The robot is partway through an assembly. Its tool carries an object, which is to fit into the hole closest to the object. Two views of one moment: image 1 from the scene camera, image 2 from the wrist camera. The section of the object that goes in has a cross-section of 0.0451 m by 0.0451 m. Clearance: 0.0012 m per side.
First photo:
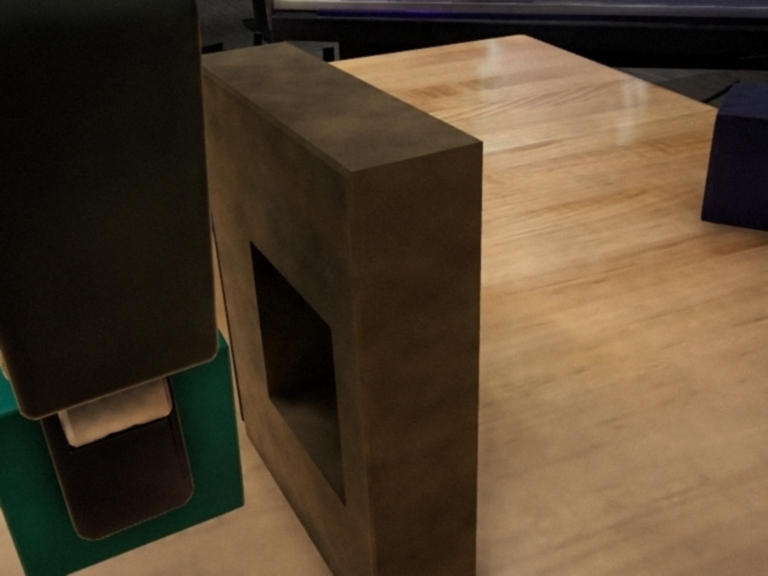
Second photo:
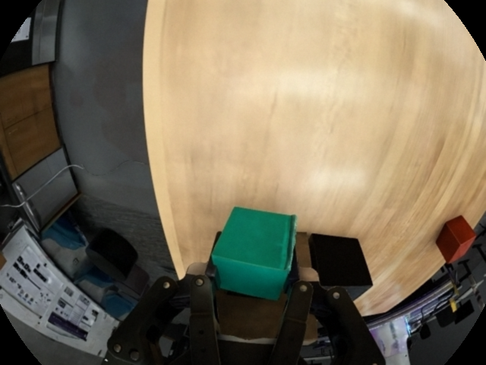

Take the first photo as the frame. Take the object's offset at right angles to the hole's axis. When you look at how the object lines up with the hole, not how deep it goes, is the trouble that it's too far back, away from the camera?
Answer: No

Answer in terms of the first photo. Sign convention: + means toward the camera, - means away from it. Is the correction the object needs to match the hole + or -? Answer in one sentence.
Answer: The correction is -.

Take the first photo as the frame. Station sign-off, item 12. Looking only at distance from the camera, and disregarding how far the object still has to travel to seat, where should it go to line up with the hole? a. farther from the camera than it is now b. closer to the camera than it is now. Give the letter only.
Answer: a

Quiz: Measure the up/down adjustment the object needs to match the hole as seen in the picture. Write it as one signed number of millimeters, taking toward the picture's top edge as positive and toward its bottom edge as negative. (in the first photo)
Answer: -6.9 mm
